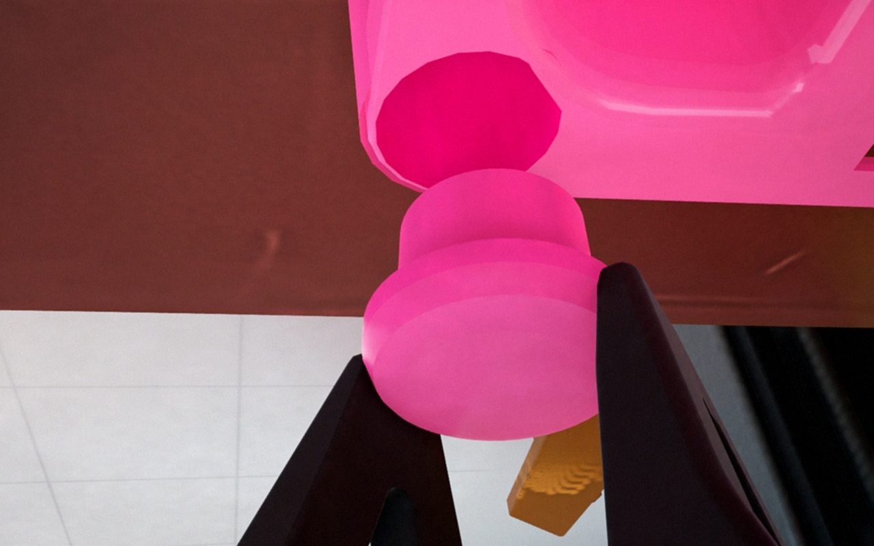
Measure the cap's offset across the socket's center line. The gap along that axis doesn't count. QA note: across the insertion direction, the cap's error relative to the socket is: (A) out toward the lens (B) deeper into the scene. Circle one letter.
B
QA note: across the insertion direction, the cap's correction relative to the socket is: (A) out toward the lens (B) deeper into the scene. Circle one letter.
A
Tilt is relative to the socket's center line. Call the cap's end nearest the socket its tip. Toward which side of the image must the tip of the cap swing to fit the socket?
Left
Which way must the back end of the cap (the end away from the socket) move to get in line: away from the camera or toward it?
Away from the camera
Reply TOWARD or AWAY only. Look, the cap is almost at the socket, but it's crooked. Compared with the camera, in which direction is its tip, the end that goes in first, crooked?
AWAY
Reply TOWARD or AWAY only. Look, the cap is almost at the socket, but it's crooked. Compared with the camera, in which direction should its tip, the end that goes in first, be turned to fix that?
TOWARD
